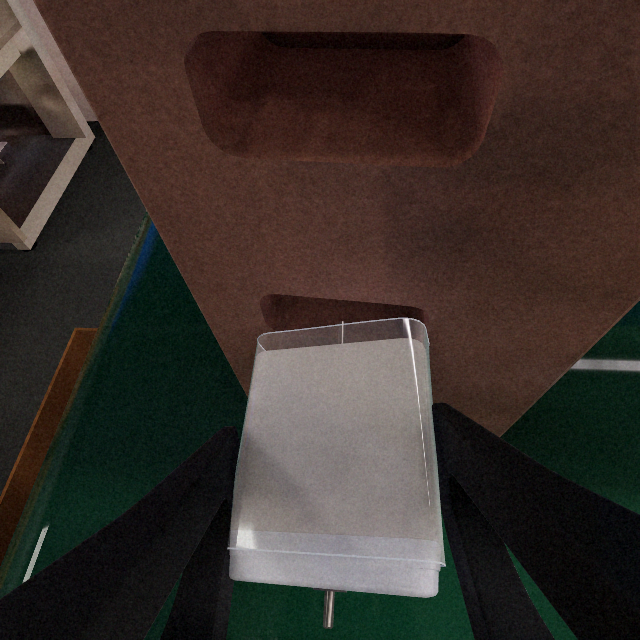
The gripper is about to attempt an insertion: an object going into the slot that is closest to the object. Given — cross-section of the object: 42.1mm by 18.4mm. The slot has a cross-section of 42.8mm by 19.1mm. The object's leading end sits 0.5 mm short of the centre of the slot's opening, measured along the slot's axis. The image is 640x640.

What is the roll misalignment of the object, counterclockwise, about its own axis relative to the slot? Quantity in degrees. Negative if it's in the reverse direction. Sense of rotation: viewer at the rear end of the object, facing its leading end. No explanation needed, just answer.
15
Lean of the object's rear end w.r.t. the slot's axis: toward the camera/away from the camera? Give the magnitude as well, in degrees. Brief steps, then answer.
If it were straight, the object would be seen about 58° from end-on
It's seen about 59° from end-on
Its rear end leans 59 - 58 = 1° away from the camera, so its leading end points toward the camera
Answer: away, 1°
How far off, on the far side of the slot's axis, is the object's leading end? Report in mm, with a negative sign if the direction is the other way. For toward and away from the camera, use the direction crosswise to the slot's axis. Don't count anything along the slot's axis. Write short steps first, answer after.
Leading end at [342, 322], slot at [342, 321]
Gap along the axis ≈ 0.5 mm
Pushed straight in, it lands at [342, 320]
Its miss has a component of 0.3 px toward the camera
Scale that way ≈ 2.05 px/mm
Offset = 0.3 / 2.05 = 0.1 mm
Answer: -0.1
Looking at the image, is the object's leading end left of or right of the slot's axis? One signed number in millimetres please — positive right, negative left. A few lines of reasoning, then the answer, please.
Leading end at [342, 322], slot at [342, 321]
Gap along the axis ≈ 0.5 mm
Pushed straight in, it lands at [342, 320]
Its miss has a component of 0.3 px right
Scale that way ≈ 3.87 px/mm
Offset = 0.3 / 3.87 = 0.1 mm
Answer: 0.1
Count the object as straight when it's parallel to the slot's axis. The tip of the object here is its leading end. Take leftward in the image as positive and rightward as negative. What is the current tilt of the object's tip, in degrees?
4°
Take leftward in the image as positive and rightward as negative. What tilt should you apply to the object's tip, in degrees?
-4°
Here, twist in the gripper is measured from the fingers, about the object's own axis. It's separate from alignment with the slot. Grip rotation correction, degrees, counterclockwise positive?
-16°
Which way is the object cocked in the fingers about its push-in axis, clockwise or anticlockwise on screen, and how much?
anticlockwise, 16°
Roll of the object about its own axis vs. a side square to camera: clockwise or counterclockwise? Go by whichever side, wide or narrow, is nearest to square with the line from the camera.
counterclockwise
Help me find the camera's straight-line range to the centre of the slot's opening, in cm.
10.8 cm
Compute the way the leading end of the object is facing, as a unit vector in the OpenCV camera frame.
[0.07, -0.85, 0.52]
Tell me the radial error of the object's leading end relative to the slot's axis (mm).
0.2 mm
